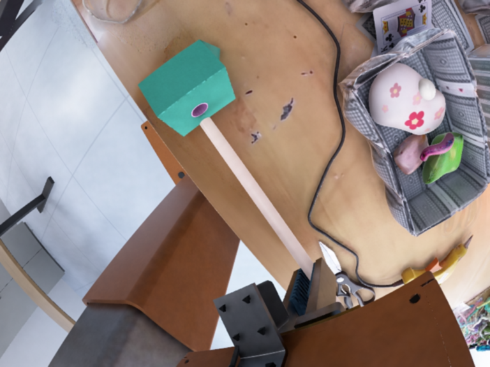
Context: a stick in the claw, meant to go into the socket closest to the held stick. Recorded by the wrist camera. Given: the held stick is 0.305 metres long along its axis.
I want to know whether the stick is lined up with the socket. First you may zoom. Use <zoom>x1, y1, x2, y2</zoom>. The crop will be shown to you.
<zoom>170, 70, 270, 170</zoom>
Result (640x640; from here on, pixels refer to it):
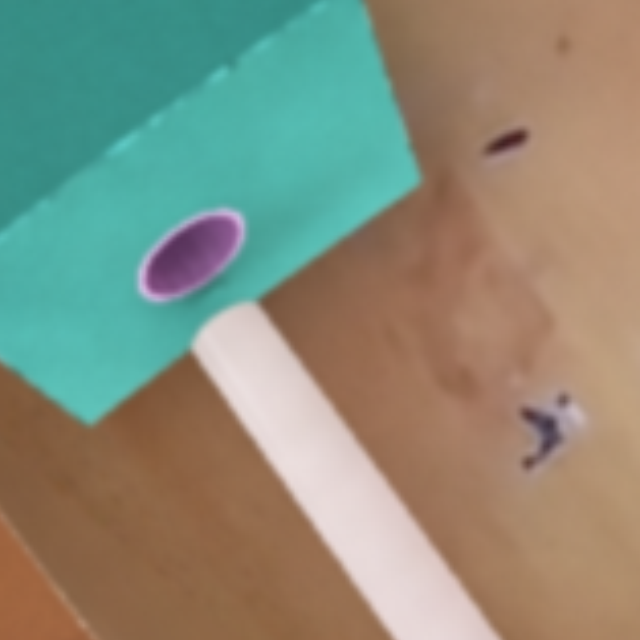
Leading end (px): (225, 328)
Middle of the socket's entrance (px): (192, 256)
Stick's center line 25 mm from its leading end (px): (326, 468)
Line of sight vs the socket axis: 61°
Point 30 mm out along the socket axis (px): (316, 424)
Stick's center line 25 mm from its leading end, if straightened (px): (328, 468)
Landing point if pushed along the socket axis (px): (194, 286)

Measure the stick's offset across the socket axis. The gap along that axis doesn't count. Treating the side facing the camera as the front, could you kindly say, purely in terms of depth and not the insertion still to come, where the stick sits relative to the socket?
Behind it
